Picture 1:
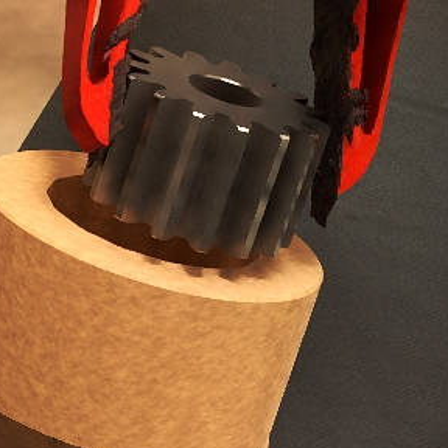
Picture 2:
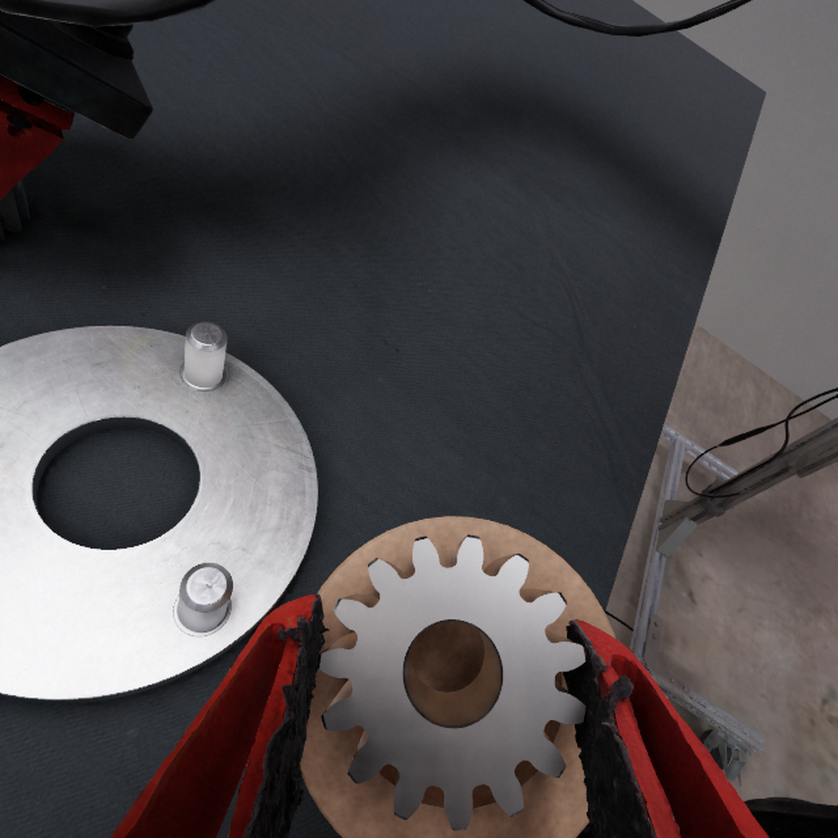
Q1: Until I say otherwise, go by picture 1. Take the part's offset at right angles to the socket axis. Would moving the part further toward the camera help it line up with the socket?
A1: No
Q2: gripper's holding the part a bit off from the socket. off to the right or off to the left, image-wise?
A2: to the right
